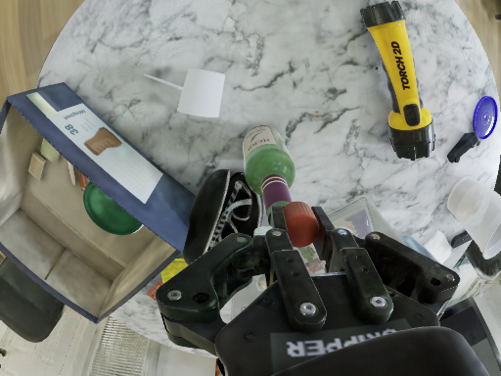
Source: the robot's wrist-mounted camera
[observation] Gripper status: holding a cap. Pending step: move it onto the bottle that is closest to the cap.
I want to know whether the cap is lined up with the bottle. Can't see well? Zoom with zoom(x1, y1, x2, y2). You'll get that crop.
zoom(260, 150, 360, 250)
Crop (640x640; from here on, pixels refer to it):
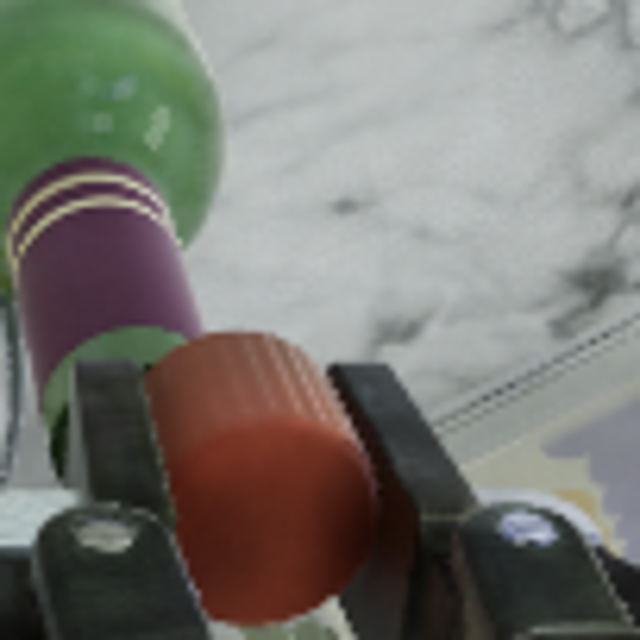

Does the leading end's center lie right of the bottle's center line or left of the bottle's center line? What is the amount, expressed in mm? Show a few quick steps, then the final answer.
Leading end at x=229, y=430, bottle at x=141, y=442
Gap along the axis ≈ 3.2 mm
Pushed straight on, it lands at x=224, y=413
Its miss has a component of 87.3 px right
Scale that way ≈ 9.06 px/mm
Offset = 87.3 / 9.06 = 9.6 mm
So: 9.6 mm right

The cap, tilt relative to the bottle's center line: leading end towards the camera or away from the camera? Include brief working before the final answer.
Leading end at x=229, y=430
20 mm back along its center line: x=261, y=521
If it were straight, that would be at x=269, y=549
The difference has a component of 26.8 px towards the camera
At about 7.51 px/mm, that's 26.8 / 7.51 = 3.6 mm
Its back end leans asin(3.6 / 20) = 10° that way, so its leading end points away from the camera
So: Away

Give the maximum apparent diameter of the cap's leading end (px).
219

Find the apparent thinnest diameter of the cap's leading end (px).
192

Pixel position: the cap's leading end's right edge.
x=334, y=398

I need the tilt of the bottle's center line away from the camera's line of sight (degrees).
38
